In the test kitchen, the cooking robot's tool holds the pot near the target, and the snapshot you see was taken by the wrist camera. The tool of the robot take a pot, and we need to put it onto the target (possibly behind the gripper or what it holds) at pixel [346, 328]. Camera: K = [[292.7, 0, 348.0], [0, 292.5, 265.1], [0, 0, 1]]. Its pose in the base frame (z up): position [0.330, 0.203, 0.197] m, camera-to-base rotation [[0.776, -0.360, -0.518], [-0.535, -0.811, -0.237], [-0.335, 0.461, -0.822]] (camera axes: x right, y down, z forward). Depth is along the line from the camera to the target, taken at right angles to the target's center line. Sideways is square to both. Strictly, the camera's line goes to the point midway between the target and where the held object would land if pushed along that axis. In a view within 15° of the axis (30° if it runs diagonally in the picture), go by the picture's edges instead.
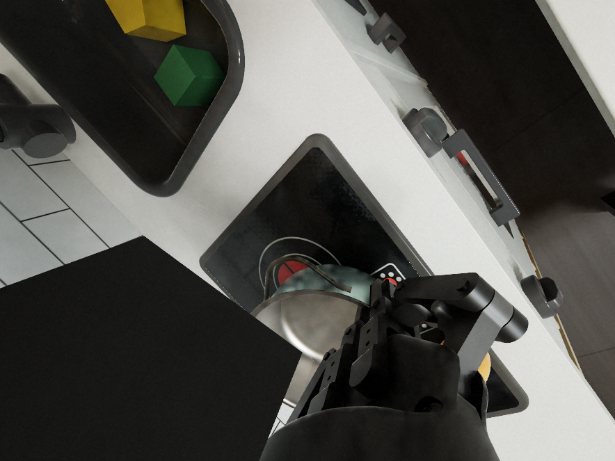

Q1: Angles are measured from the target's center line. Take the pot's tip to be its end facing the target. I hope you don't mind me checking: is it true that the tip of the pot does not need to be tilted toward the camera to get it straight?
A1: No
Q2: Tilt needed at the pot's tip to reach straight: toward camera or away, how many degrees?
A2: Toward, 4.7°
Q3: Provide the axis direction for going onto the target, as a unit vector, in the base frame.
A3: [0.00, 0.00, -1.00]
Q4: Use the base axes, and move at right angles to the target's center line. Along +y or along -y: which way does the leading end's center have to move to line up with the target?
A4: -y
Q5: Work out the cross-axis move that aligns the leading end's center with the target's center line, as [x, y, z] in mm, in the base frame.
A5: [-11.7, -20.0, 0.0]
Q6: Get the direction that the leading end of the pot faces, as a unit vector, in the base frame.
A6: [-0.15, 0.09, -0.98]
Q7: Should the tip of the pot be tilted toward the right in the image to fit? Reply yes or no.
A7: yes
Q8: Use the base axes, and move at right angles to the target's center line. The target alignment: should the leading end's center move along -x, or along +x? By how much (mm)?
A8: -x, 11.7 mm
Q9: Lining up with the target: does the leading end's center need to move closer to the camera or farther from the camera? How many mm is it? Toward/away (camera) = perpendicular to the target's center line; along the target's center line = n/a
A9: farther, 20.6 mm
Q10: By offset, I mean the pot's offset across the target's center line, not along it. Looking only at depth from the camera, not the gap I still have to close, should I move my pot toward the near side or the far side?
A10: Toward the far side.
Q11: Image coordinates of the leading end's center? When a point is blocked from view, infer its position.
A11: (338, 317)
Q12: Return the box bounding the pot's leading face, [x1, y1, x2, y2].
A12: [282, 265, 398, 360]
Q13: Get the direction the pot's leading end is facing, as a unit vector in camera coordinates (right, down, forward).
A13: [0.17, -0.47, 0.87]
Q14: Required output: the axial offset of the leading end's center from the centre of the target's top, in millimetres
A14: 14.1 mm
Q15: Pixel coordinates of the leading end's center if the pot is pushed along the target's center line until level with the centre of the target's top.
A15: (344, 307)
